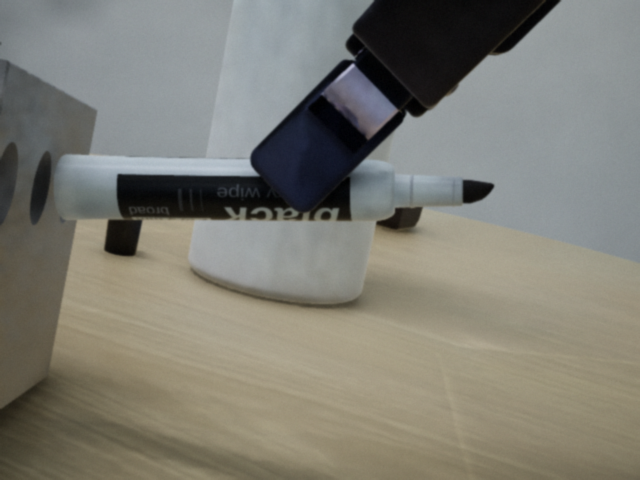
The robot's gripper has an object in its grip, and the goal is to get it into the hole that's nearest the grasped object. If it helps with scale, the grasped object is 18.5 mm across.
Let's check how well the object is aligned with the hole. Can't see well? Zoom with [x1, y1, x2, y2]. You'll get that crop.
[0, 10, 390, 400]
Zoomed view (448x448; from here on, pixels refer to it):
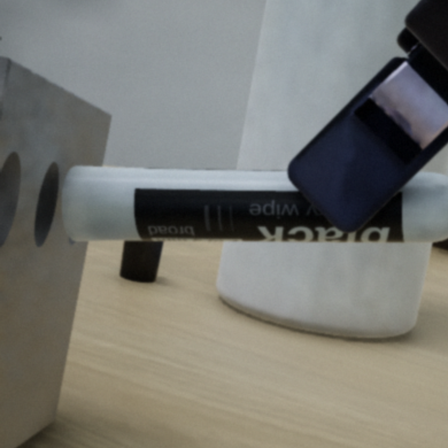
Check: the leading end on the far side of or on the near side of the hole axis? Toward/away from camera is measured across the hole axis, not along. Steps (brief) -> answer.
Leading end at (74, 203), hole at (47, 204)
Gap along the axis ≈ 4.6 mm
Pushed straight in, it lands at (55, 200)
Its miss has a component of 7.7 px to the far side
Scale that way ≈ 0.87 px/mm
Offset = 7.7 / 0.87 = 8.9 mm
Answer: far side
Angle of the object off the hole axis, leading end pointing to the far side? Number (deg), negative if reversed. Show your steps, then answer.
If it were straight, the object would be seen about 79° from end-on
It's seen about 70° from end-on
Its tail end leans 79 - 70 = 9° to the near side, so its leading end points to the far side
Answer: 9
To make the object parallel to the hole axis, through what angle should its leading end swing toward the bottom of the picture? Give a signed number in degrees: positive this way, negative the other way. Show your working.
Leading end at (74, 203)
50 mm back along its center line: (274, 205)
If it were straight, that would be at (275, 241)
The difference has a component of 34.8 px toward the top of the picture
At about 4.11 px/mm, that's 34.8 / 4.11 = 8.5 mm
Its tail end leans asin(8.5 / 50) = 10° that way, so its leading end points toward the bottom of the picture
Answer: -10
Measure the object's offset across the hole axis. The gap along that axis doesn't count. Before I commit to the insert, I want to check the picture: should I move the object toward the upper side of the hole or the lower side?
Move it toward the lower side in the picture.
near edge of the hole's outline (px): (37, 203)
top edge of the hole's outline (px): (55, 161)
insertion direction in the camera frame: [-0.98, -0.19, -0.04]
